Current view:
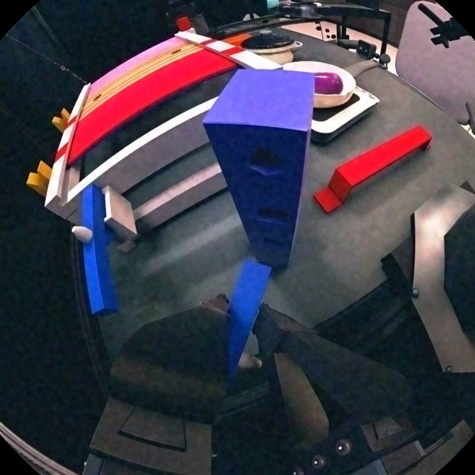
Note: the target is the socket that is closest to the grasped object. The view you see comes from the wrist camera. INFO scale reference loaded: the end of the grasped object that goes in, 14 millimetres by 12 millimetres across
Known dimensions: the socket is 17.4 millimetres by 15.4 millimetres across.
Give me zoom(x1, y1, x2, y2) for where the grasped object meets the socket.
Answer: zoom(140, 170, 370, 400)
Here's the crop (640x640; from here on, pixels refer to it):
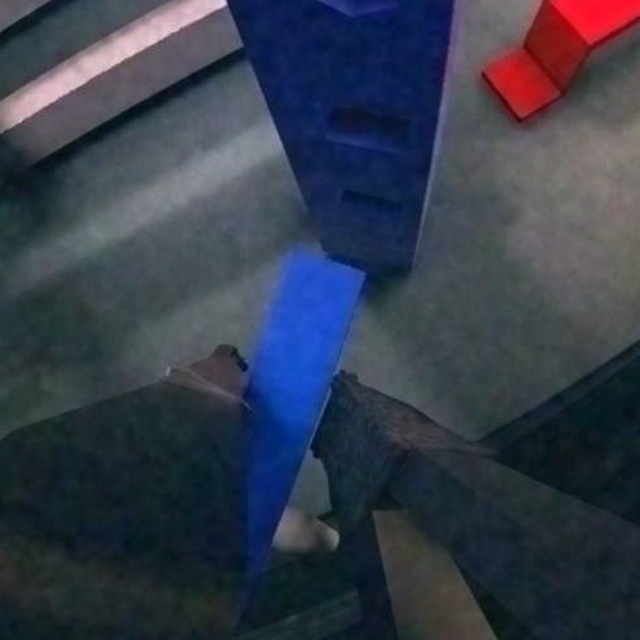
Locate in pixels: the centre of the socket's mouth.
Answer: (363, 130)
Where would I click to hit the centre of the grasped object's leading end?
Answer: (325, 261)
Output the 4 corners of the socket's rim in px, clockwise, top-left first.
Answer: (314, 101), (408, 120), (406, 156), (323, 138)
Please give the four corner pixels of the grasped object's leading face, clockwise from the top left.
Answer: (287, 251), (296, 248), (367, 272), (351, 273)
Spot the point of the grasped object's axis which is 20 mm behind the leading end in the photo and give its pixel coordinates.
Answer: (292, 360)
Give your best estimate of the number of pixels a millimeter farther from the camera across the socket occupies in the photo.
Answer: 2.2
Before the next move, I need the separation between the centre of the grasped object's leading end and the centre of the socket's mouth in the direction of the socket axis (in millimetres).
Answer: 24
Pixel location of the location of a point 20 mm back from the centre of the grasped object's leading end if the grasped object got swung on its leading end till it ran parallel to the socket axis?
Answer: (296, 361)
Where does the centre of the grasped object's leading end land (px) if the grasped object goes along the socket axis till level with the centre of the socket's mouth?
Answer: (357, 151)
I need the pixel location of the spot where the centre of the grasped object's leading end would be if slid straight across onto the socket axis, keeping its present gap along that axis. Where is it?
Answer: (329, 250)
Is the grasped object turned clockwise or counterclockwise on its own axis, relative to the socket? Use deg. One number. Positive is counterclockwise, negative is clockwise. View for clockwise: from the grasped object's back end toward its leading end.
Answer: -19
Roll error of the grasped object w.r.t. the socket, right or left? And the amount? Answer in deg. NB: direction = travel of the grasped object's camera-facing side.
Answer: 19° right
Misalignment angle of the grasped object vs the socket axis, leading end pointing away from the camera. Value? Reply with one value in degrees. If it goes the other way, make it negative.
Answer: -6
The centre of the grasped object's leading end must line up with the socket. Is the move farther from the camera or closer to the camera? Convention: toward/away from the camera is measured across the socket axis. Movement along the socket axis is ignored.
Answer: Closer
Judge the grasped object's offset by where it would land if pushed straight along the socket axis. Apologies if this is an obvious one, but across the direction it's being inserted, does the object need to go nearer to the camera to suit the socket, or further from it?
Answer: nearer
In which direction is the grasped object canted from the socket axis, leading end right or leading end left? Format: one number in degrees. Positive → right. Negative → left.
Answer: +2
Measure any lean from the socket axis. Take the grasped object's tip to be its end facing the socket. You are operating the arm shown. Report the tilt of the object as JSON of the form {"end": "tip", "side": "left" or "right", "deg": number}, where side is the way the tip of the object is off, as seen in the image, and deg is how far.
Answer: {"end": "tip", "side": "right", "deg": 2}
